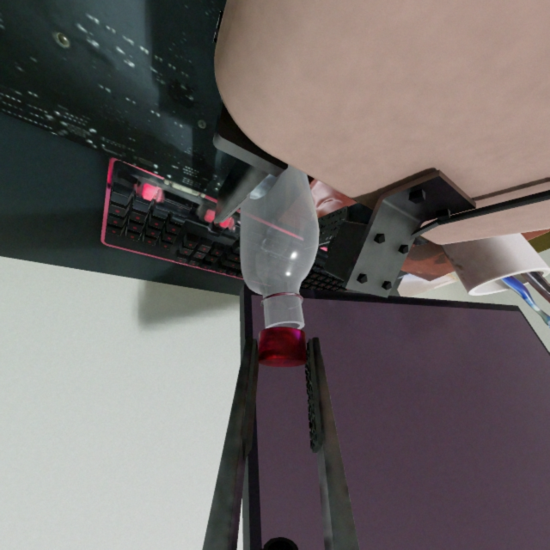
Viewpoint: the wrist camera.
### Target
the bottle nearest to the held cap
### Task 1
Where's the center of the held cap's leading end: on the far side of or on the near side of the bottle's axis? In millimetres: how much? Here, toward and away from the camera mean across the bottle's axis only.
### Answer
Can't tell exactly from this view: probably between 1.0 mm to the near side and 9.0 mm to the far side. A closer look or another angle would help.
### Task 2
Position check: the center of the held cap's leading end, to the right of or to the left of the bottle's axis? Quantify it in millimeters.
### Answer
Left, 2.4 mm
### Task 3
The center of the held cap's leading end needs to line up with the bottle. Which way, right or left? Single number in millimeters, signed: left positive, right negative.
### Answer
-2.4
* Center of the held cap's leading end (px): [282, 334]
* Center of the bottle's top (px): [284, 327]
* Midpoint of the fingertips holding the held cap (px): [282, 348]
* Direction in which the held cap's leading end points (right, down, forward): [0.01, -0.85, 0.52]
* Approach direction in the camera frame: [-0.09, -0.87, 0.49]
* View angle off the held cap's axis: 74°
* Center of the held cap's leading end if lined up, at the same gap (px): [285, 331]
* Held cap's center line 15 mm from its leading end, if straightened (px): [284, 358]
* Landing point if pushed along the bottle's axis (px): [281, 330]
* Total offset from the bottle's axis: 5.7 mm
